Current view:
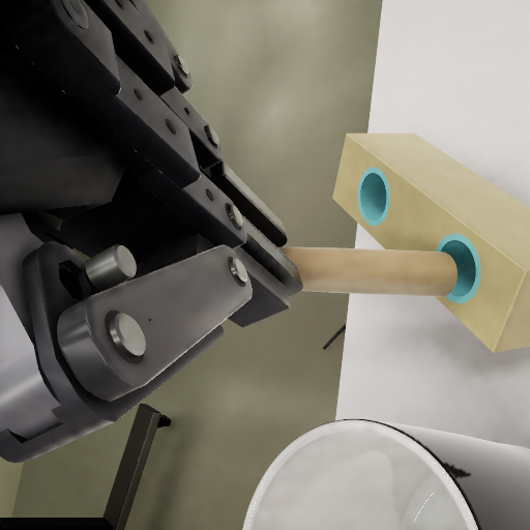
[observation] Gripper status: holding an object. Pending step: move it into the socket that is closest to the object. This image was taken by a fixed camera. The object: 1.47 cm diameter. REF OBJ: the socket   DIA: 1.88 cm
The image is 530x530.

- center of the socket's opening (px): [456, 268]
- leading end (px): [440, 274]
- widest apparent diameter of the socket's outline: 57 px
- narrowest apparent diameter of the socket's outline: 38 px
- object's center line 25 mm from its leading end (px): [380, 272]
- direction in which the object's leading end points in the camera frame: [0.87, 0.04, 0.49]
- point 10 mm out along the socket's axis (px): [431, 271]
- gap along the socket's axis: 5.6 mm
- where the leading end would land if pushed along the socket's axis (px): [454, 272]
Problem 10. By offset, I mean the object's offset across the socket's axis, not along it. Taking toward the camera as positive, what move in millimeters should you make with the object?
1.2 mm
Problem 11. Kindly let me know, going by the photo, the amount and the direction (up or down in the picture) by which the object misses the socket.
Down, 1.4 mm
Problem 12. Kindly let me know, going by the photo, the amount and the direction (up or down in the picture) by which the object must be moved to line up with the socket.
Up, 1.4 mm
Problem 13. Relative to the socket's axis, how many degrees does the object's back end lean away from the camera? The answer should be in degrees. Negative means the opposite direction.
-7
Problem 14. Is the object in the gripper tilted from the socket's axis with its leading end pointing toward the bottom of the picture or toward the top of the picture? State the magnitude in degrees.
6° down
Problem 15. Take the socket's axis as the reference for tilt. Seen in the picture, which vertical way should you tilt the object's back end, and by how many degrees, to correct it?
Down, 6°
